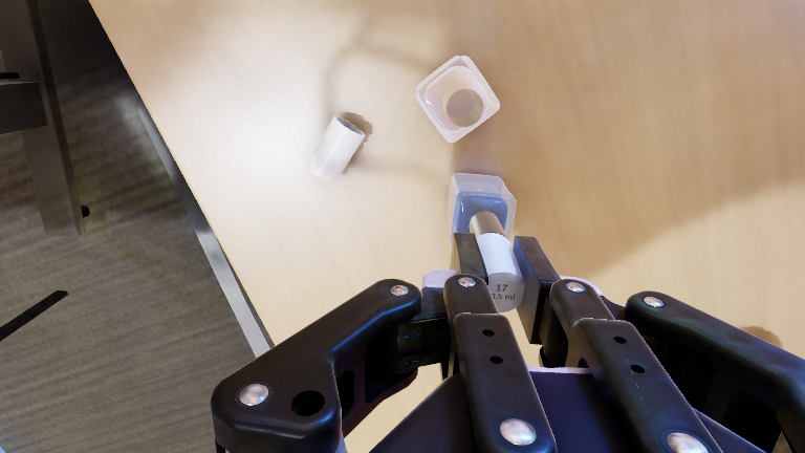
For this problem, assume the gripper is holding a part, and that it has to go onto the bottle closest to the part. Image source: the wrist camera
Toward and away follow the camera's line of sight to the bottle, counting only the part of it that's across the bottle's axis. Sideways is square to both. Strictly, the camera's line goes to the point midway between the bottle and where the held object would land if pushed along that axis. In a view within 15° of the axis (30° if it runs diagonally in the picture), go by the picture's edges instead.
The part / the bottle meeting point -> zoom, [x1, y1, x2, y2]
[440, 200, 550, 310]
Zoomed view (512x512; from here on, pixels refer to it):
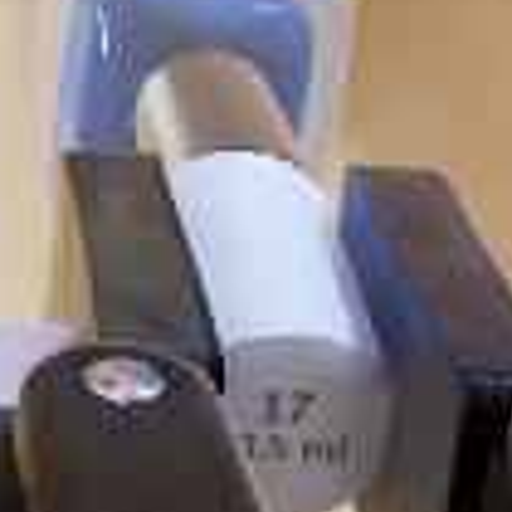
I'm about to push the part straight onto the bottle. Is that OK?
No. Tilt the part's tail end 2° right and 4° closer to the camera, pivoting on its leading end. Move the part 1.9 mm right. Then push it straight on.
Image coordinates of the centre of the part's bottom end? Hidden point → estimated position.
(230, 245)
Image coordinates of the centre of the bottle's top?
(245, 219)
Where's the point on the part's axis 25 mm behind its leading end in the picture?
(277, 412)
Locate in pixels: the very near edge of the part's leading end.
(195, 158)
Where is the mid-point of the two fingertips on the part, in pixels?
(237, 273)
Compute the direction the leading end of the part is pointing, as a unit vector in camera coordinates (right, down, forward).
[0.04, -0.42, 0.91]
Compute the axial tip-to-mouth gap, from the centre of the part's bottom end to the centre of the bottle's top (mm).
3.4 mm
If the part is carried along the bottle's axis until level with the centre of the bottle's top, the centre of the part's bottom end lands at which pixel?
(223, 229)
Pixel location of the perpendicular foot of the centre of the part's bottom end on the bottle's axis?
(251, 235)
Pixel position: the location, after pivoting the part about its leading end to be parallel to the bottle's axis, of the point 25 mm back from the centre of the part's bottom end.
(281, 385)
